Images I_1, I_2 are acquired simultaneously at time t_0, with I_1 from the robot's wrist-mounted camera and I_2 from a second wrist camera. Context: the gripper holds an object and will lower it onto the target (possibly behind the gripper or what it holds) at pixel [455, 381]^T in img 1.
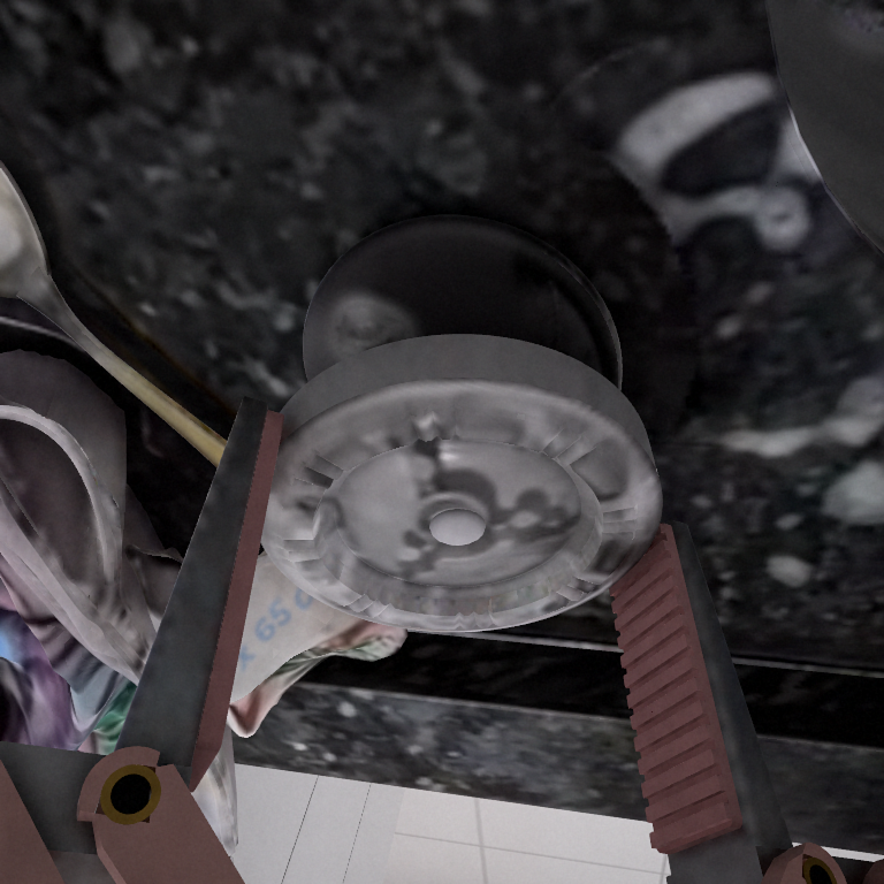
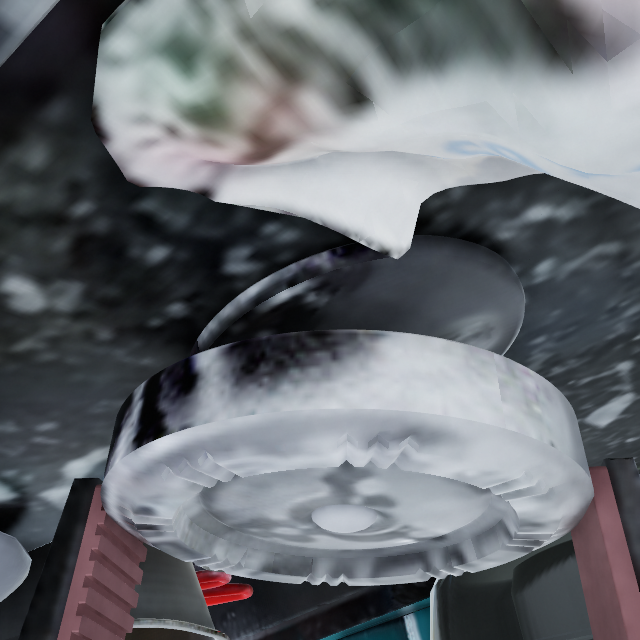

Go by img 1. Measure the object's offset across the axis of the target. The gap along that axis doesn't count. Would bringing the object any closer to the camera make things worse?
No
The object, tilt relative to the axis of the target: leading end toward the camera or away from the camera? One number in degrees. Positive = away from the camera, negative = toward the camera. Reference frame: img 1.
-6.7
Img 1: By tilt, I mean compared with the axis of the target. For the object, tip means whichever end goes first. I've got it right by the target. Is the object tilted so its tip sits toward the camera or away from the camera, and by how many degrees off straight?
Tip toward the camera, 6.7°
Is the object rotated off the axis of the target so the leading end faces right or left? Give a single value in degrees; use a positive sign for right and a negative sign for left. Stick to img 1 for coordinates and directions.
-13.1
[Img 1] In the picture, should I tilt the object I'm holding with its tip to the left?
No
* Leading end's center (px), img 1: (456, 484)
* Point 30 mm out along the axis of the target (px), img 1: (426, 466)
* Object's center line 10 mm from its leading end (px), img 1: (457, 523)
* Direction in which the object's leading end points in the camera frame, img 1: [-0.01, -0.72, 0.69]
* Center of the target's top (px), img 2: (363, 369)
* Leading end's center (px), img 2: (343, 454)
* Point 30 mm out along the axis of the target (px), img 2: (409, 511)
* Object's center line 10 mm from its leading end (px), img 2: (344, 510)
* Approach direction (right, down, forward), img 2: [-0.24, -0.81, 0.54]
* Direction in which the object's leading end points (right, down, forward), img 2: [0.01, -0.81, 0.58]
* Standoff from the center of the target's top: 19.7 mm
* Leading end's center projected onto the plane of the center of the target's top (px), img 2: (317, 359)
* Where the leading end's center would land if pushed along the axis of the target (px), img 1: (471, 428)
